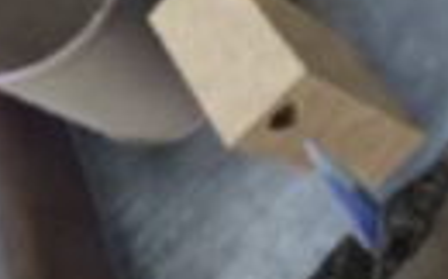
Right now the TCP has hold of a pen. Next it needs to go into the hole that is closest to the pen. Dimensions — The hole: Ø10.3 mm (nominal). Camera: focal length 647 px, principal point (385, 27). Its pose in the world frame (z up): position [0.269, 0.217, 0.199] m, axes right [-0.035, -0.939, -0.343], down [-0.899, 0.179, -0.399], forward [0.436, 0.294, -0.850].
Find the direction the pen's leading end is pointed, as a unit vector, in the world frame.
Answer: [0.78, 0.61, 0.12]

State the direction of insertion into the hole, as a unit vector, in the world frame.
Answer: [0.81, 0.58, 0.00]

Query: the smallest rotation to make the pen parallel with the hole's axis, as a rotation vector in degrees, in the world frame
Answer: [-4, 6, -3]

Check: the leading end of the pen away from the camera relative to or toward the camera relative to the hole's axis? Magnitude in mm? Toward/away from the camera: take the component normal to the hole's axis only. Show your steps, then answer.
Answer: Leading end at (304, 138), hole at (286, 116)
Gap along the axis ≈ 6.9 mm
Pushed straight in, it lands at (291, 120)
Its miss has a component of 5.8 px away from the camera
Scale that way ≈ 1.94 px/mm
Offset = 5.8 / 1.94 = 3.0 mm
Answer: away, 3.0 mm

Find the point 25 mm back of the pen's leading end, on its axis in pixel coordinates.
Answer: (364, 212)

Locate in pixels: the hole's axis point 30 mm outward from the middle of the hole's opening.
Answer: (348, 204)

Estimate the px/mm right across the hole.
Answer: 3.9

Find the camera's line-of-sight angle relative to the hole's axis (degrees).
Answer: 59°
